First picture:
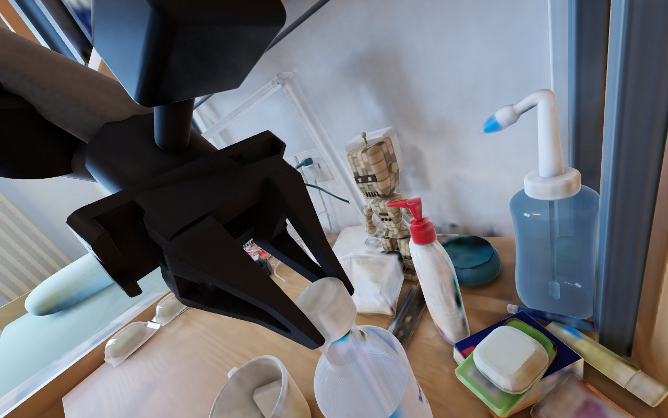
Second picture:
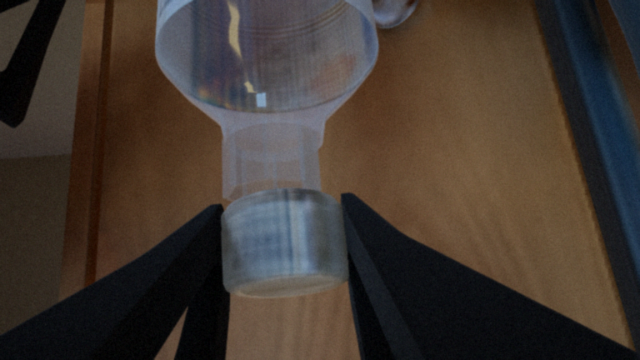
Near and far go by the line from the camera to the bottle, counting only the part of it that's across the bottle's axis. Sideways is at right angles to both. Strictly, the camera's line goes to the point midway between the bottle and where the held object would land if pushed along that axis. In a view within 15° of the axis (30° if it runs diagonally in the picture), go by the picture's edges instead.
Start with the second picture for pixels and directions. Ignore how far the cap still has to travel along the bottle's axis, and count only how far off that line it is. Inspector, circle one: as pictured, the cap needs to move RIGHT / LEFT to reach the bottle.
Left
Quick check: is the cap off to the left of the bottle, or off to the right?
It's off to the right.
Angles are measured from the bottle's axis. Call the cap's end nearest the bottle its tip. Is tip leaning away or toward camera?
away
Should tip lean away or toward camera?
toward
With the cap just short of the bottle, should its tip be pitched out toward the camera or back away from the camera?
Out toward the camera
